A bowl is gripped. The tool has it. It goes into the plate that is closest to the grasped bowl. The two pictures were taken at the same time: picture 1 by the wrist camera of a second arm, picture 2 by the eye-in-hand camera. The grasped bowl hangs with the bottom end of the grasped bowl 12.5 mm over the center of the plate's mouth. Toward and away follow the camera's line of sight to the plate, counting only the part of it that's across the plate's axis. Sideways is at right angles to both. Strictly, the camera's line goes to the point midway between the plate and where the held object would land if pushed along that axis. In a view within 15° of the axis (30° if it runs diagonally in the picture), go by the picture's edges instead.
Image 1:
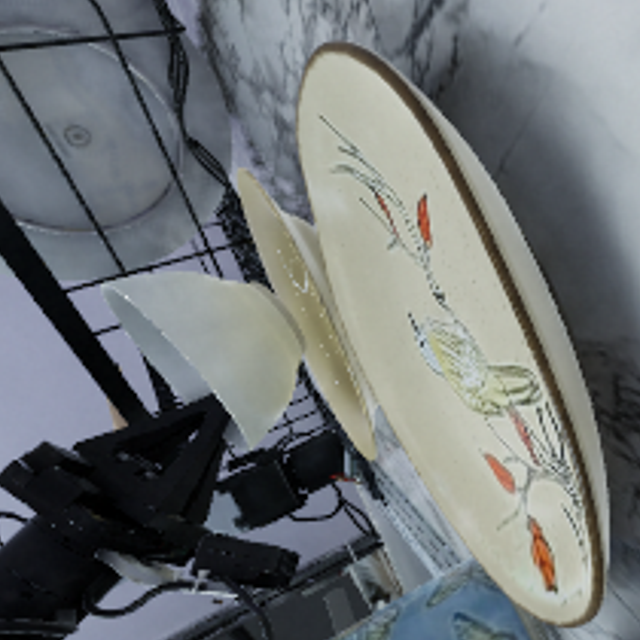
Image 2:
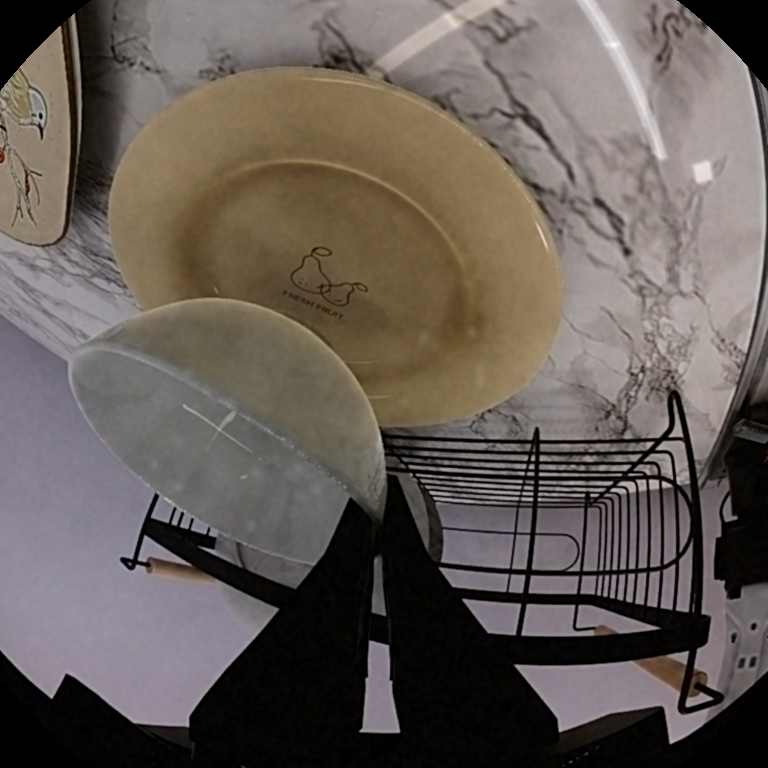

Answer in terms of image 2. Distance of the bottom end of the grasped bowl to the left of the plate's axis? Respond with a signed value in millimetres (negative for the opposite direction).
1.9
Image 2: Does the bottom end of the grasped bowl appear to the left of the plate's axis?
yes
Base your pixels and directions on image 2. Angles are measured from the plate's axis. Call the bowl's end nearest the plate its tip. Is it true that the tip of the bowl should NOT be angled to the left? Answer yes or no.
no
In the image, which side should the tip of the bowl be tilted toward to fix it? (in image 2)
Left
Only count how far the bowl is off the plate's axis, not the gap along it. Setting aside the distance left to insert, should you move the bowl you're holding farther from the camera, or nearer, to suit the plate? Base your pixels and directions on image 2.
Nearer
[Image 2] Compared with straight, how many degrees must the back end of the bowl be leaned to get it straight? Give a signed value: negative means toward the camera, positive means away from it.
+14°
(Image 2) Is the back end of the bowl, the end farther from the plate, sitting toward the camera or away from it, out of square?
Toward the camera
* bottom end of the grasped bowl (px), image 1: (279, 317)
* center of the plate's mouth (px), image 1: (305, 326)
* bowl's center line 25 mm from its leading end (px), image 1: (242, 338)
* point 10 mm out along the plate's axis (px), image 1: (290, 331)
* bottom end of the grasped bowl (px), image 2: (285, 360)
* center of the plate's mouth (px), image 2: (304, 327)
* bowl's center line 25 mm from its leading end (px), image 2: (258, 403)
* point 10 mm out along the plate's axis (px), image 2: (296, 347)
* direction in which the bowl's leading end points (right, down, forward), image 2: [0.22, -0.68, 0.70]
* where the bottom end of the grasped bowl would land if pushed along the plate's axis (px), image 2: (295, 337)
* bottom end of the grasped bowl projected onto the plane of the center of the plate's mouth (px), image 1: (299, 311)
